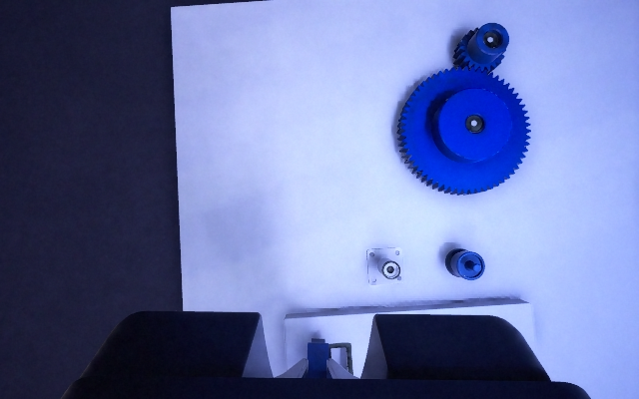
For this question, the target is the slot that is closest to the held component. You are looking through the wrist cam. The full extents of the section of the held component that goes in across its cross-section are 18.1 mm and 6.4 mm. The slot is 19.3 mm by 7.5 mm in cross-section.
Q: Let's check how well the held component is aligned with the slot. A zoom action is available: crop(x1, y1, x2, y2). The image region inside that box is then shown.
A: crop(250, 289, 360, 399)
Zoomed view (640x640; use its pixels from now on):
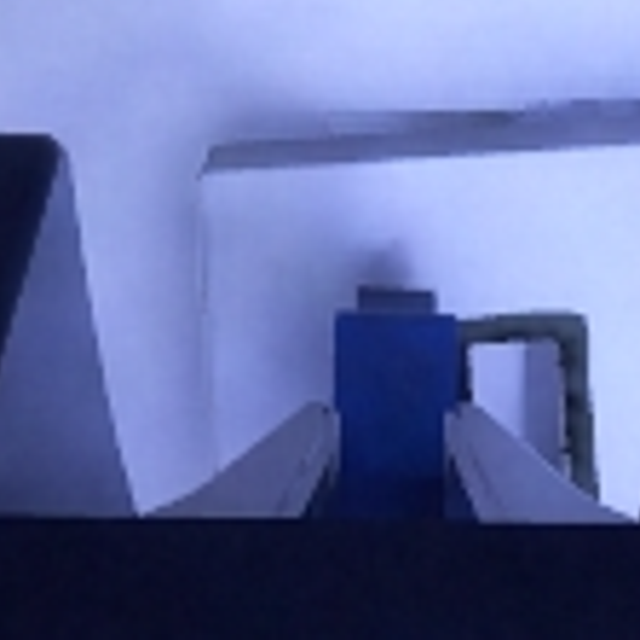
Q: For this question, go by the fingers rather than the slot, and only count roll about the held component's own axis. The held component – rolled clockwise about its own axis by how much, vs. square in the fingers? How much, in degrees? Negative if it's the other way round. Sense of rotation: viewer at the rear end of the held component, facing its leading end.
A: 1
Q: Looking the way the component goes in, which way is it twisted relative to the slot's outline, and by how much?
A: Clockwise, 6°
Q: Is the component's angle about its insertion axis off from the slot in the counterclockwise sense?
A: No.
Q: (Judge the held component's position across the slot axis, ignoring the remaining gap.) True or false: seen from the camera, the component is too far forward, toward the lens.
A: True
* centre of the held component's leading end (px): [392, 404]
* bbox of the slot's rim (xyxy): [468, 338, 577, 591]
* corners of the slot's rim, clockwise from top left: [468, 343], [561, 338], [577, 586], [483, 591]
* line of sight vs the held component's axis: 20 degrees
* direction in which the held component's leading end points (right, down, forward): [0.00, 0.06, 1.00]
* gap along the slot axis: 0.7 mm
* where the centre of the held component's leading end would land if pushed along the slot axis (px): [392, 401]
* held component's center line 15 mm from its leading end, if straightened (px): [389, 482]
